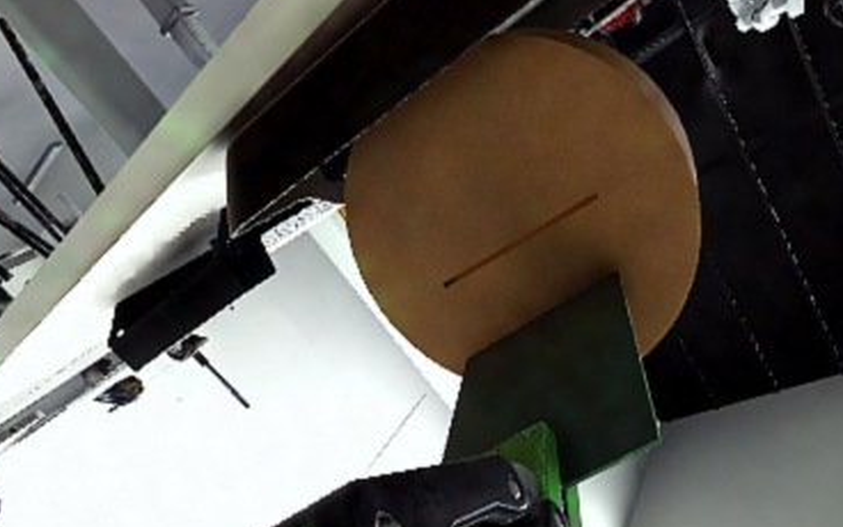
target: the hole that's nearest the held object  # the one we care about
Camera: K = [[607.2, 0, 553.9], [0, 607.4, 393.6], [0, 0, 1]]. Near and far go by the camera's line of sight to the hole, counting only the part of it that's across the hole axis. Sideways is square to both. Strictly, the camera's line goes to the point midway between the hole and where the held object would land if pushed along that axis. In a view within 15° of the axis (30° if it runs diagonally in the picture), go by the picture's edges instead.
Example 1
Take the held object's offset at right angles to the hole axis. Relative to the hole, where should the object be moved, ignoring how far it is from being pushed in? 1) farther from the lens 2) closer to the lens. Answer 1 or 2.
2

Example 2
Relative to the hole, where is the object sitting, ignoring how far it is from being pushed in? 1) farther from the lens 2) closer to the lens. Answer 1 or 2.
1

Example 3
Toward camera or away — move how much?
22.4 mm toward the camera.

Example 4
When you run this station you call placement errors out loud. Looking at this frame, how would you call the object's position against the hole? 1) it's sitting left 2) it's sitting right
2

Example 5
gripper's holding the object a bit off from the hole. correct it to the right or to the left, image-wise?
to the left

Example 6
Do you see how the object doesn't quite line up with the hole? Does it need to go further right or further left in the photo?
It needs to go further left.

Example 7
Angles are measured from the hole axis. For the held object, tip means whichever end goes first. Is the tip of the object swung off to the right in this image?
No.

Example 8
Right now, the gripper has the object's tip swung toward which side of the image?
Left

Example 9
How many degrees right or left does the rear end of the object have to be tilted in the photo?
8.3° left.

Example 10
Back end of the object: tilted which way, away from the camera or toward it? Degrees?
Toward the camera, 5.0°
